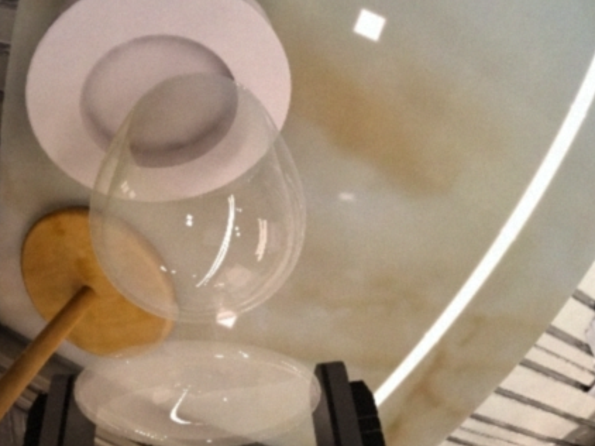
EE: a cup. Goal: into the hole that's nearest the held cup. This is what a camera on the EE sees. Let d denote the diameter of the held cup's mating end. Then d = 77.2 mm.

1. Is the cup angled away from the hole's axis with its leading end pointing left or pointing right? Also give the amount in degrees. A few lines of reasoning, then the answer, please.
Leading end at [198, 140]
50 mm back along its center line: [198, 201]
If it were straight, that would be at [210, 212]
The difference has a component of 11.9 px left
At about 2.44 px/mm, that's 11.9 / 2.44 = 4.9 mm
Its back end leans asin(4.9 / 50) = 6° that way, so its leading end points right
Answer: right, 6°
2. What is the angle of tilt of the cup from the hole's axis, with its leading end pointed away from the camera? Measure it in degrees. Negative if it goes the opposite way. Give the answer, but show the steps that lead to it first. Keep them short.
If it were straight, the cup would be seen about 37° from end-on
It's seen about 29° from end-on
Its back end leans 37 - 29 = 8° toward the camera, so its leading end points away from the camera
Answer: 8
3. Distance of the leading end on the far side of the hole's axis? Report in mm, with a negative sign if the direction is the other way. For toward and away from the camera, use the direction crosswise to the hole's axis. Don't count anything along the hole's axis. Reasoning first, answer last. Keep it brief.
Leading end at [198, 140], hole at [159, 107]
Gap along the axis ≈ 16.3 mm
Pushed straight in, it lands at [195, 122]
Its miss has a component of 18.4 px away from the camera
Scale that way ≈ 1.58 px/mm
Offset = 18.4 / 1.58 = 11.6 mm
Answer: 11.6
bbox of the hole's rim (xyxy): [79, 34, 237, 168]
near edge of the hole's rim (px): [149, 35]
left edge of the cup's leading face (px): [126, 145]
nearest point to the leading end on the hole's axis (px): [159, 125]
